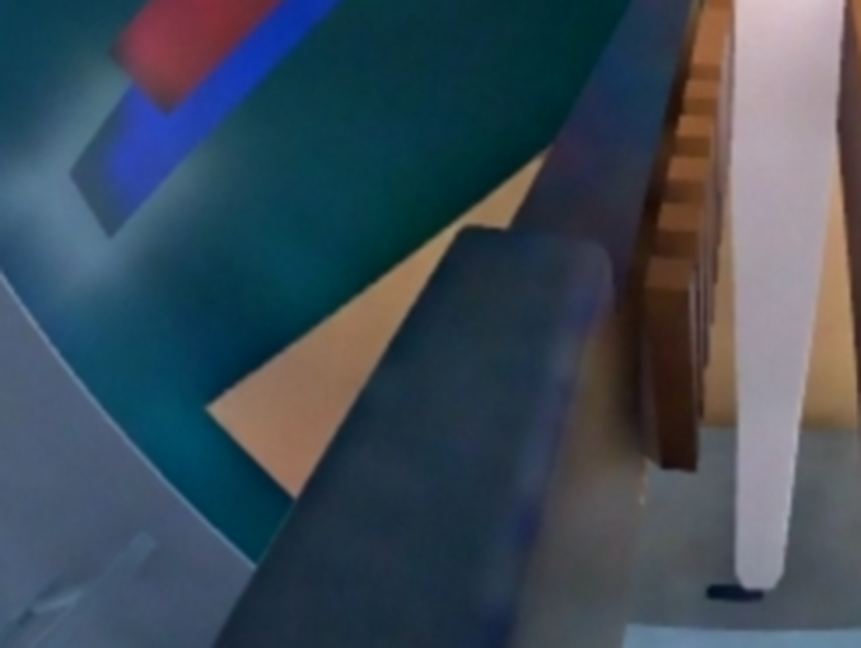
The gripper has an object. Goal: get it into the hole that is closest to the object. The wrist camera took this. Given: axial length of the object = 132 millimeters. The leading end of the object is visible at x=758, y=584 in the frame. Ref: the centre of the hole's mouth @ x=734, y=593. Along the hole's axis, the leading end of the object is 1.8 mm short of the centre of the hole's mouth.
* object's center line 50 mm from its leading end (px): x=778, y=250
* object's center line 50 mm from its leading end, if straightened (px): x=778, y=255
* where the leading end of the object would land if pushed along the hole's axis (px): x=757, y=592
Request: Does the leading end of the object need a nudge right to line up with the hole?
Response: no
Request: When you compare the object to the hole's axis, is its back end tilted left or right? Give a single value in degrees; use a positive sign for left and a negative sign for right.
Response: 0
